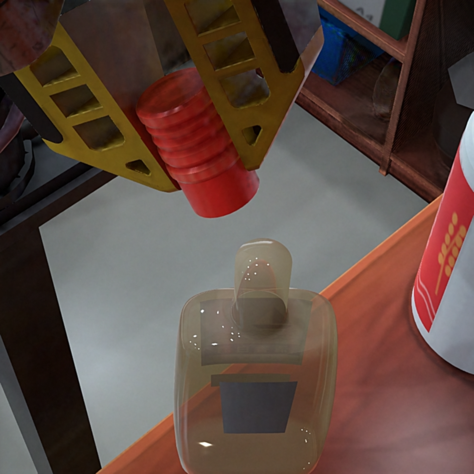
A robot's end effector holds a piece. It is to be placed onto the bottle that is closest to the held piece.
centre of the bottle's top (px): [263, 261]
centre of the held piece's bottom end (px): [226, 195]
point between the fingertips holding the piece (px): [219, 175]
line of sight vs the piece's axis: 58.1°
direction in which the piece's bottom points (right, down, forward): [0.38, 0.73, 0.57]
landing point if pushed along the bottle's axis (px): [225, 269]
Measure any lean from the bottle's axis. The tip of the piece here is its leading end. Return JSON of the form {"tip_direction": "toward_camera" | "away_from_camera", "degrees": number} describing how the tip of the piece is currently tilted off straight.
{"tip_direction": "toward_camera", "degrees": 14.8}
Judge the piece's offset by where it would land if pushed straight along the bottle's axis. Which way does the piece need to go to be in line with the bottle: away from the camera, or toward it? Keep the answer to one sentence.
It needs to go away from the camera.
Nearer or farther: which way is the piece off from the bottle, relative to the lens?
Nearer
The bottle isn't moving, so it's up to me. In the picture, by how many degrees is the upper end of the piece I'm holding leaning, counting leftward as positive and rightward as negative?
24.5°
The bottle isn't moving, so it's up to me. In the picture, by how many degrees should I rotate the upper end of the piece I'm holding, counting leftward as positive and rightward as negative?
-24.5°
